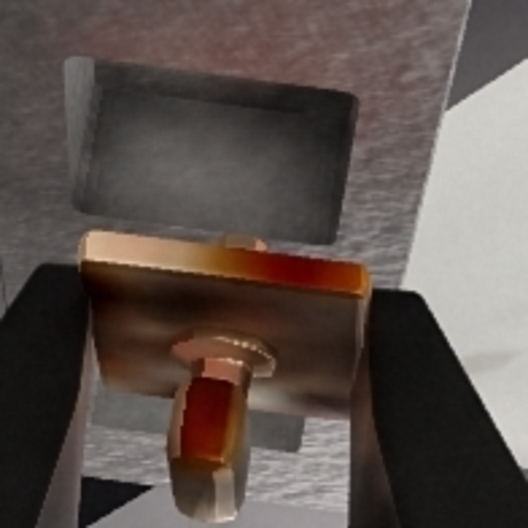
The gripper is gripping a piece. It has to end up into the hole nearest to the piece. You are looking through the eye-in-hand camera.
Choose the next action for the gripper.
Roll the piece 3° clockwise, as seen from its rear end. Shift the piece 3.4 mm to the left and 0.6 mm nearer to the camera. Then slide it straight in.
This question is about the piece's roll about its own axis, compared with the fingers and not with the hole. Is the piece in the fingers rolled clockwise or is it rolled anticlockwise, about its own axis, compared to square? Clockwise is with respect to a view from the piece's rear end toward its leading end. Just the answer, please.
Anticlockwise
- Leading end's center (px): (240, 244)
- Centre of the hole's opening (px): (207, 156)
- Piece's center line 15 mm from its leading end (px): (211, 440)
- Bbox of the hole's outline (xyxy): [62, 54, 361, 248]
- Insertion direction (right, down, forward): [0.14, -0.83, 0.53]
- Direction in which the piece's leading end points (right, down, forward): [0.15, -0.84, 0.53]
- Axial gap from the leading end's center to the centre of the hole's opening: 6.3 mm
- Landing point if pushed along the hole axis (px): (251, 166)
